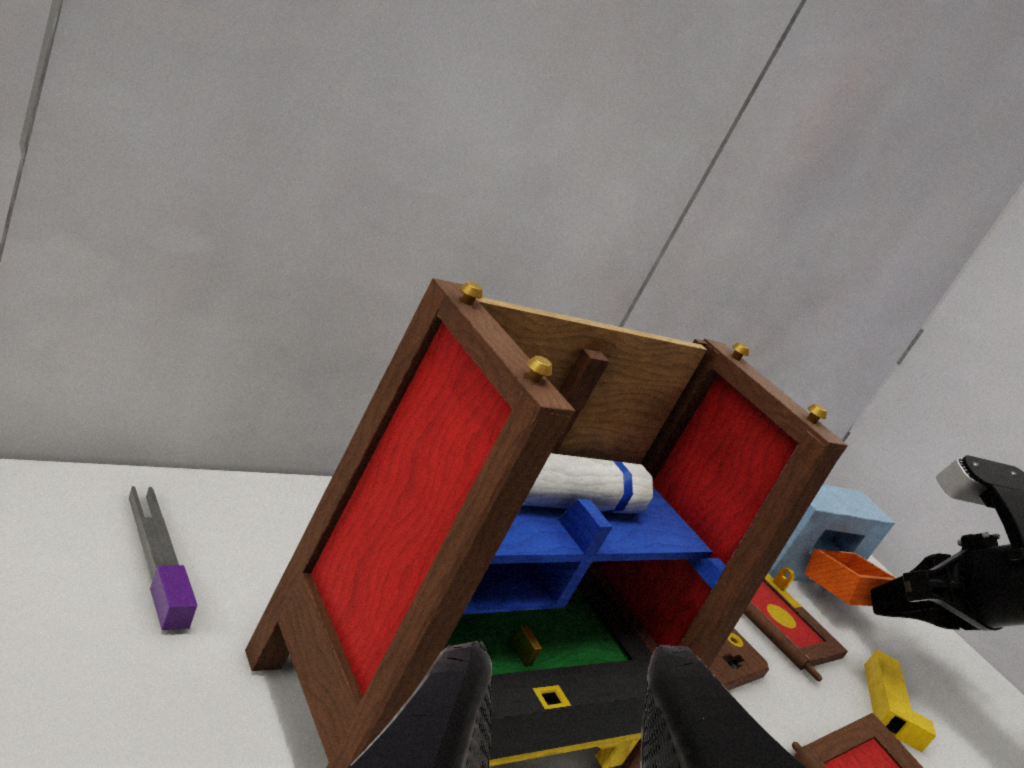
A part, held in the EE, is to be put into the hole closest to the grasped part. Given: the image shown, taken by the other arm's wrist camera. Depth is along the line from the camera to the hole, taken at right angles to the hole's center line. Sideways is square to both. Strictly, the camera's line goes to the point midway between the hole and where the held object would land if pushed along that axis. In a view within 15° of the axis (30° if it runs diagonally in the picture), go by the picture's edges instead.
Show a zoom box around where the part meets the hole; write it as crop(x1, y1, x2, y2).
crop(760, 480, 900, 620)
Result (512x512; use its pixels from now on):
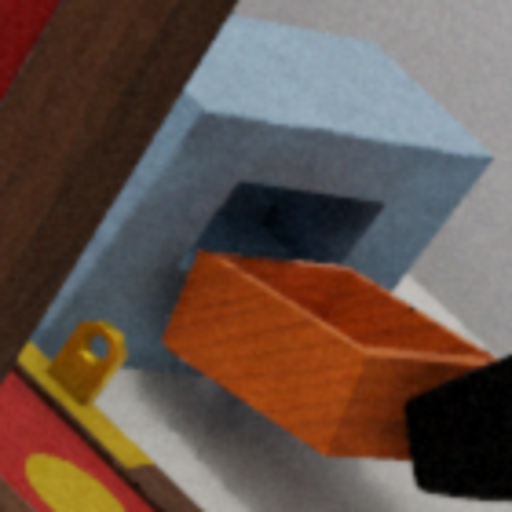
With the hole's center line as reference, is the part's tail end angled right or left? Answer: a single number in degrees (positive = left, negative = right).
-13
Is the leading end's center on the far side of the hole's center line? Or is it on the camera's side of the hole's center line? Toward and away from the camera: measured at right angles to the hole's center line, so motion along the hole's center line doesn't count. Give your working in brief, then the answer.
Leading end at (251, 302), hole at (282, 235)
Gap along the axis ≈ 4.4 mm
Pushed straight in, it lands at (239, 289)
Its miss has a component of 13.5 px away from the camera
Scale that way ≈ 2.2 px/mm
Offset = 13.5 / 2.2 = 6.1 mm
Answer: far side
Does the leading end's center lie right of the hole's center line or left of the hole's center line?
left
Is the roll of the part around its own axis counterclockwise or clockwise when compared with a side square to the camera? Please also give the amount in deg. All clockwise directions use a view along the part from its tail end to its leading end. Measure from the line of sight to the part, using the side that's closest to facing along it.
17° counterclockwise
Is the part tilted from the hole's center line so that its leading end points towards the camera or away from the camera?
away
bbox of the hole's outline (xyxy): [176, 181, 386, 287]
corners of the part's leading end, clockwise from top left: (197, 247), (340, 264), (302, 354), (159, 341)
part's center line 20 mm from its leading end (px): (315, 343)
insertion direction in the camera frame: [-0.36, -0.53, 0.77]
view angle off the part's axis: 56°
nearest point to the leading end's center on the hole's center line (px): (294, 247)
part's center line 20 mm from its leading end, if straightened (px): (305, 360)
